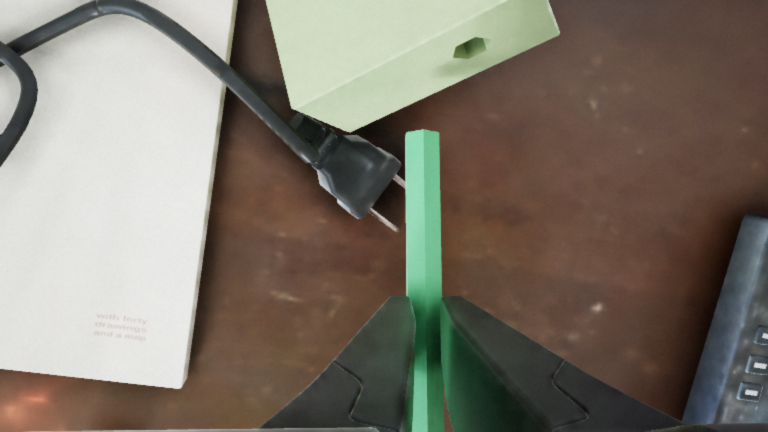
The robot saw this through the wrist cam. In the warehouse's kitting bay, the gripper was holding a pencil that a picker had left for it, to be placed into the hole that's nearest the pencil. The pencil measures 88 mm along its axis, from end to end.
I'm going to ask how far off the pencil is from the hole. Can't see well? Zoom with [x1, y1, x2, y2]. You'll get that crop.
[220, 0, 520, 300]
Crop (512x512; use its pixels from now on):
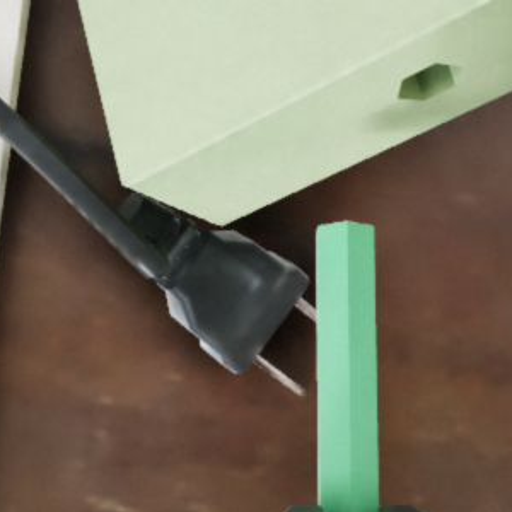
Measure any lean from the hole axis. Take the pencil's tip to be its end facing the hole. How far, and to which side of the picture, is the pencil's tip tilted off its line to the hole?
15.2° to the right
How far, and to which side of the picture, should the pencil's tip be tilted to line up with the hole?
15.2° to the left
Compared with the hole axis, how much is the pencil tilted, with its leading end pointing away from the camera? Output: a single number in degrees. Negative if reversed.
-1.5
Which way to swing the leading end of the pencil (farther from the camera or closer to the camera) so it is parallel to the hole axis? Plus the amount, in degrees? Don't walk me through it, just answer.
Farther, 1.5°
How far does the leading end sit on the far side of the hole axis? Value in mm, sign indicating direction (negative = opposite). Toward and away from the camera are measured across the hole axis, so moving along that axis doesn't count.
2.2
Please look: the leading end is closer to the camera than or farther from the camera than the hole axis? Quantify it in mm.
Farther, 2.2 mm
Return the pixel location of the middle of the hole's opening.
[429, 82]
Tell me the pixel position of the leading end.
[344, 229]
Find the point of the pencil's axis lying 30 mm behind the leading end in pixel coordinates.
[347, 472]
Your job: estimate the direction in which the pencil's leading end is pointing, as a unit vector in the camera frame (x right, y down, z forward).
[0.00, -0.99, 0.13]
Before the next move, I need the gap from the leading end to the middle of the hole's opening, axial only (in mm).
13.7 mm
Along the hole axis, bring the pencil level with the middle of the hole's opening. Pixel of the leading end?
[315, 131]
